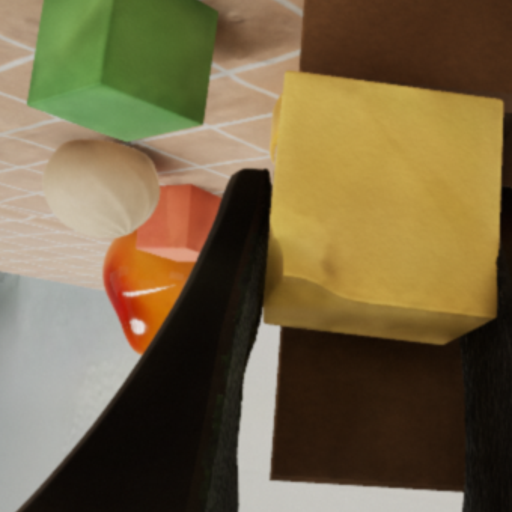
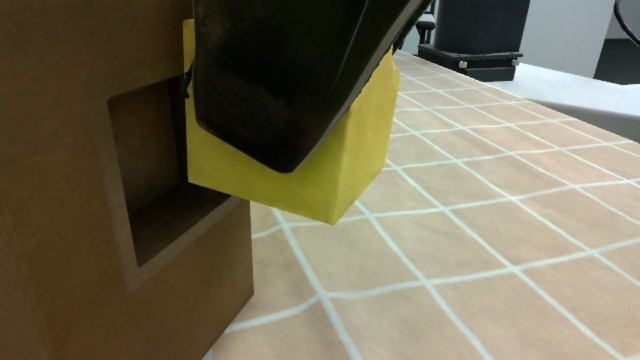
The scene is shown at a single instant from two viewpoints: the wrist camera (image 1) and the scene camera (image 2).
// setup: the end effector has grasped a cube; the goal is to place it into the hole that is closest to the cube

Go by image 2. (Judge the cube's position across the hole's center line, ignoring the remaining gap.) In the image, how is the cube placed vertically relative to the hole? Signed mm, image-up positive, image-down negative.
+17.1 mm

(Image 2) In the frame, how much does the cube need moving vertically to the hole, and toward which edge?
17.1 mm, toward the bottom edge

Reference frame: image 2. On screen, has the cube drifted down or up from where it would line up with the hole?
Up

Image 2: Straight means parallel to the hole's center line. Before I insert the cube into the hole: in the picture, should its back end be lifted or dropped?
Lifted

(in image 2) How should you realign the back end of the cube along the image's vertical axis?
Tilt it up

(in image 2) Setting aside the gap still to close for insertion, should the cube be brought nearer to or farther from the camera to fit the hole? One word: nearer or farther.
nearer

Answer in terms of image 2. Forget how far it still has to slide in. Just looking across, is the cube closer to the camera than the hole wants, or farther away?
farther away
